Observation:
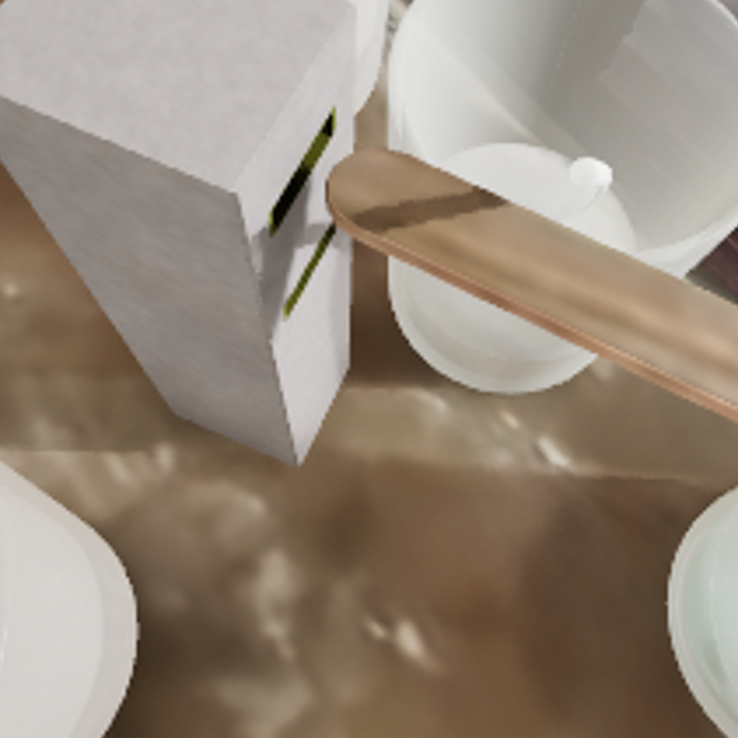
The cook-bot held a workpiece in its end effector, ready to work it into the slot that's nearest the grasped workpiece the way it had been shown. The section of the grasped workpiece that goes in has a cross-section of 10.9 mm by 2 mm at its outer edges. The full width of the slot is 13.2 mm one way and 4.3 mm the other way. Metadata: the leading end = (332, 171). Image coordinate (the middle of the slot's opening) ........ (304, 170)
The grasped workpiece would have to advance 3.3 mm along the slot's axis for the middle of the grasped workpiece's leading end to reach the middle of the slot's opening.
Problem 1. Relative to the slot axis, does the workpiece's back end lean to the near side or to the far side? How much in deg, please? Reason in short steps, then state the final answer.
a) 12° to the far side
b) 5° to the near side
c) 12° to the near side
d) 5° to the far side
If it were straight, the workpiece would be seen about 76° from end-on
It's seen about 71° from end-on
Its back end leans 76 - 71 = 5° to the near side, so its leading end points to the far side
Final answer: b

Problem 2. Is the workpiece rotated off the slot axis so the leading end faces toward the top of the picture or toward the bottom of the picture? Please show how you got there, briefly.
Leading end at (332, 171)
30 mm back along its center line: (618, 307)
If it were straight, that would be at (622, 291)
The difference has a component of 16.0 px toward the bottom of the picture
At about 10.79 px/mm, that's 16.0 / 10.79 = 1.5 mm
Its back end leans asin(1.5 / 30) = 3° that way, so its leading end points toward the top of the picture
Final answer: Up

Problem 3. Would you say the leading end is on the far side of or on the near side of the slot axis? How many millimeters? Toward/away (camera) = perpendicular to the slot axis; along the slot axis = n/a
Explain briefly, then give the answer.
Leading end at (332, 171), slot at (304, 170)
Gap along the axis ≈ 3.3 mm
Pushed straight in, it lands at (301, 158)
Its miss has a component of 6.8 px to the near side
Scale that way ≈ 2.91 px/mm
Offset = 6.8 / 2.91 = 2.3 mm
Final answer: Near side, 2.3 mm

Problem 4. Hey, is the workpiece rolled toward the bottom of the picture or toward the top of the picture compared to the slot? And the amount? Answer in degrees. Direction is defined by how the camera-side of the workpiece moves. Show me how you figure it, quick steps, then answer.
Across its leading end, its midline runs from (312, 196) to (352, 147)
Matched to the slot, that would run from (312, 199) to (352, 144)
So it's rolled about 8° toward the top of the picture
Final answer: Up, 8°
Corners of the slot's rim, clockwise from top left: (332, 110), (333, 134), (274, 233), (271, 211)
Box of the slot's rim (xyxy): [271, 110, 333, 233]
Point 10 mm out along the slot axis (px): (395, 209)
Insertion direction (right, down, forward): [-0.92, -0.38, 0.05]
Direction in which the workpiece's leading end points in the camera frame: [-0.89, -0.43, 0.14]
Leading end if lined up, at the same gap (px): (334, 183)
